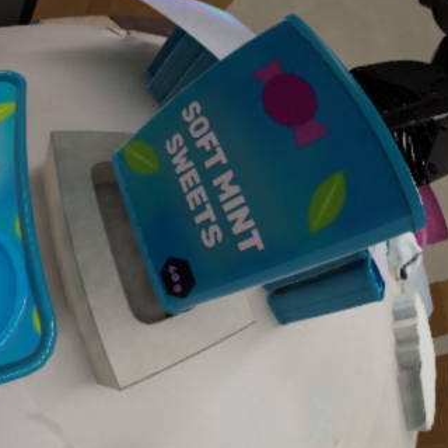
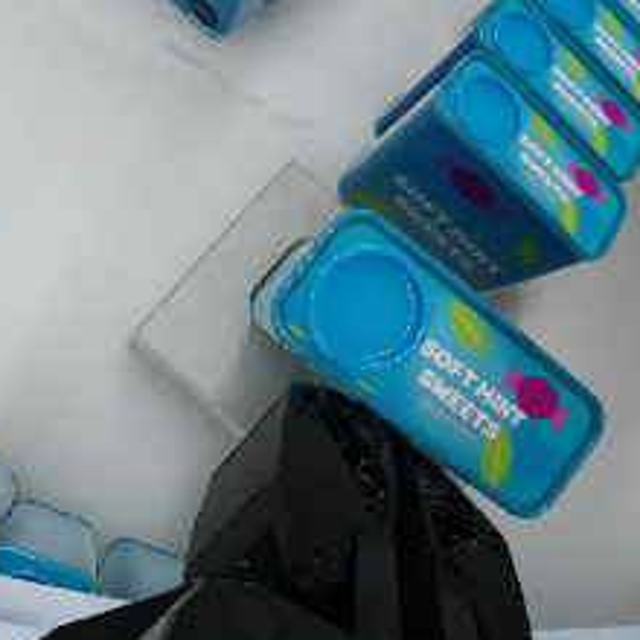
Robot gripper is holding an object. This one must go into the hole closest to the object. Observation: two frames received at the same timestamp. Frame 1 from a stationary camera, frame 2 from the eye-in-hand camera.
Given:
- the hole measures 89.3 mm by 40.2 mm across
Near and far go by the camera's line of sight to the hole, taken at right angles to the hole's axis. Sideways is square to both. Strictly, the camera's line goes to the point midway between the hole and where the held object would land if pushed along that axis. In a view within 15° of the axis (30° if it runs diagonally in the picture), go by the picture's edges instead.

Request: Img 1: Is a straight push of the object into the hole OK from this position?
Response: No. Swing the object's rear end 9.3° left and 10.0° toward the camera, pivoting on its leading end. Twist it 2.6° clockwise, as seen from its rear end. Move the object 3.5 mm left and 3.0 mm toward the camera. Then guide it straight in.
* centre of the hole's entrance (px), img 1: (143, 231)
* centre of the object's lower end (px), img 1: (160, 224)
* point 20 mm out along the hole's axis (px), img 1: (161, 211)
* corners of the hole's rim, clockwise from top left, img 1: (87, 161), (151, 161), (204, 304), (137, 330)
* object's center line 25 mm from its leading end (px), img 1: (198, 199)
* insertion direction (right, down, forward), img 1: [-0.56, 0.30, 0.77]
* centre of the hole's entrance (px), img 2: (362, 344)
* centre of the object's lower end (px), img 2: (362, 348)
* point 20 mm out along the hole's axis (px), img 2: (384, 338)
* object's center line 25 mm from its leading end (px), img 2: (378, 352)
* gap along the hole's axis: 9.2 mm
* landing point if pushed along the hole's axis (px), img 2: (353, 350)
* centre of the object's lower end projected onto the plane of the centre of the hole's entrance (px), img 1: (151, 232)
